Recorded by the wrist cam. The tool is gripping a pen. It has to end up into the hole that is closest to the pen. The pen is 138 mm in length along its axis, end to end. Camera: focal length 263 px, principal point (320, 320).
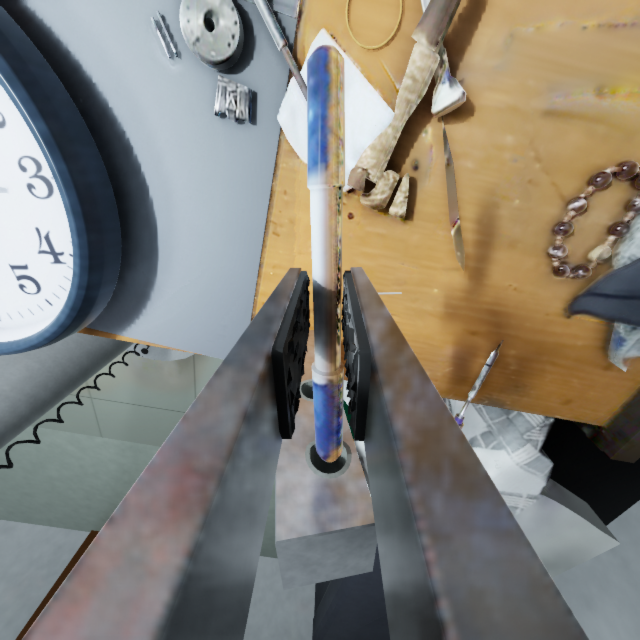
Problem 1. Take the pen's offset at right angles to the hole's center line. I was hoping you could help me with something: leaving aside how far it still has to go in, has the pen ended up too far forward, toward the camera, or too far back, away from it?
forward
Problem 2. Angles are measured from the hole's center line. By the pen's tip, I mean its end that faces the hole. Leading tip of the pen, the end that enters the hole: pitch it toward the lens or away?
Away
